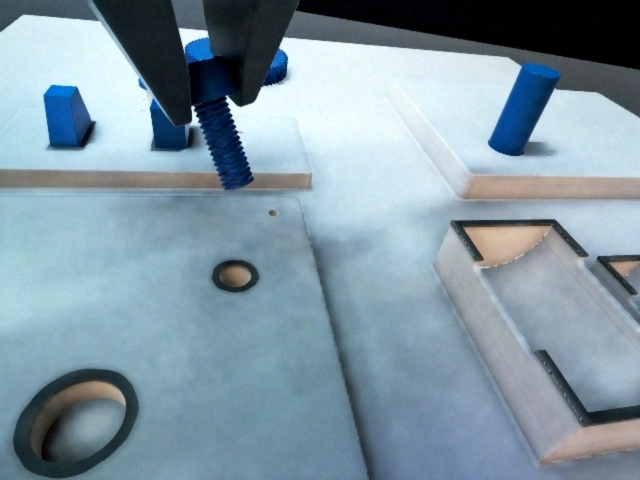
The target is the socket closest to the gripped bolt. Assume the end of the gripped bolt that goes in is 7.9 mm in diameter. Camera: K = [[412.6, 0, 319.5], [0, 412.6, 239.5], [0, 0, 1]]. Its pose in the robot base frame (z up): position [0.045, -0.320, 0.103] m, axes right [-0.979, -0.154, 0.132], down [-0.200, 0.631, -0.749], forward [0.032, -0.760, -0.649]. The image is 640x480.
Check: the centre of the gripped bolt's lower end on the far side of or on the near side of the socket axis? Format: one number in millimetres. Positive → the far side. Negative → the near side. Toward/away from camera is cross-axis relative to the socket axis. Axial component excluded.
2.7
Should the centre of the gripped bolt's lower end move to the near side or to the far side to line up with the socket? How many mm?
Near side, 2.7 mm
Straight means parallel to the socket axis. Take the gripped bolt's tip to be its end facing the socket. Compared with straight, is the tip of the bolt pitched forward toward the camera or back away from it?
The tip is pitched forward toward the camera.
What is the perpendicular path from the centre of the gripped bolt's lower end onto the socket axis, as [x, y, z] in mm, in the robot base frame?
[-0.1, 2.8, 0.0]
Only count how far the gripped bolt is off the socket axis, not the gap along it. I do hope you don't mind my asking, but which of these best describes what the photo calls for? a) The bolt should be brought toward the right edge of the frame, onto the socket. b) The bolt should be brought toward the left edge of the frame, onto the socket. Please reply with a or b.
b
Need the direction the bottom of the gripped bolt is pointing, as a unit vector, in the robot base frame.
[-0.41, 0.20, -0.89]
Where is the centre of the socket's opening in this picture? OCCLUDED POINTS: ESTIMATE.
[235, 275]
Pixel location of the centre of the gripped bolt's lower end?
[238, 183]
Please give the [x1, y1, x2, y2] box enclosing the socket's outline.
[219, 264, 250, 287]
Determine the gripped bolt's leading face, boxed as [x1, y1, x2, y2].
[222, 177, 254, 190]
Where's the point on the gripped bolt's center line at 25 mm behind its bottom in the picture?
[200, 76]
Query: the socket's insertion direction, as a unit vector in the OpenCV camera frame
[-0.13, 0.75, 0.65]
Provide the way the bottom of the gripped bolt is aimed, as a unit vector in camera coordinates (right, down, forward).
[0.25, 0.87, 0.42]
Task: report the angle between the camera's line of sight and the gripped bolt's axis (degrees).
76.1 deg
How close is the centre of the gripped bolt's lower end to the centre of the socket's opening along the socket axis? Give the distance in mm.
29.2 mm
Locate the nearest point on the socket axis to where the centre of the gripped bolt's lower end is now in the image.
[235, 190]
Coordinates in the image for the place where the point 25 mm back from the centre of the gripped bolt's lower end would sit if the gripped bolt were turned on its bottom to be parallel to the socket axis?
[238, 80]
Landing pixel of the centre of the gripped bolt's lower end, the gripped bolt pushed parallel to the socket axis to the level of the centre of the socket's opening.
[238, 268]
